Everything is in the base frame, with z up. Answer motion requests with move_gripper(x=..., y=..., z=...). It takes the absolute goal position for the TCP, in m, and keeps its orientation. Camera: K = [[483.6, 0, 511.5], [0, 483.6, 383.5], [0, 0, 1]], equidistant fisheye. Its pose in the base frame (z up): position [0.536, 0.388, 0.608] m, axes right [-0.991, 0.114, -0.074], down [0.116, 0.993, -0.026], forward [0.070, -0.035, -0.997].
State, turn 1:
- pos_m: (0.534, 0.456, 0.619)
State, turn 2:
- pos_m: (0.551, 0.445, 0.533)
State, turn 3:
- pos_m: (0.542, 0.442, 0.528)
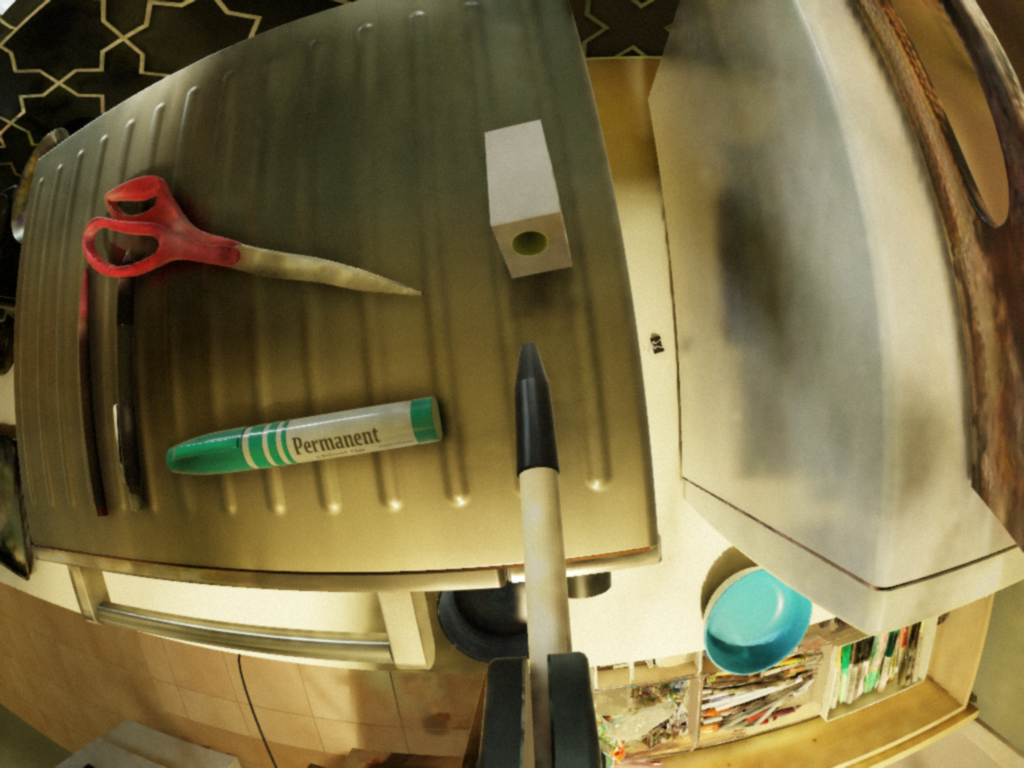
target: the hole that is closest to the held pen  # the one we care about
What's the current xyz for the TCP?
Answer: (0.542, 0.442, 0.528)
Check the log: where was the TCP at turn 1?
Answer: (0.534, 0.456, 0.619)
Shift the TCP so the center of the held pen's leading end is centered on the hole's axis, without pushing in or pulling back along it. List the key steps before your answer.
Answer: Now at (0.542, 0.442, 0.528)
Move by (-0.003, -0.002, 0.004)
x: 0.542 - 0.003 = 0.539
y: 0.442 - 0.002 = 0.440
z: 0.528 + 0.004 = 0.532
=> move_gripper(x=0.539, y=0.440, z=0.532)
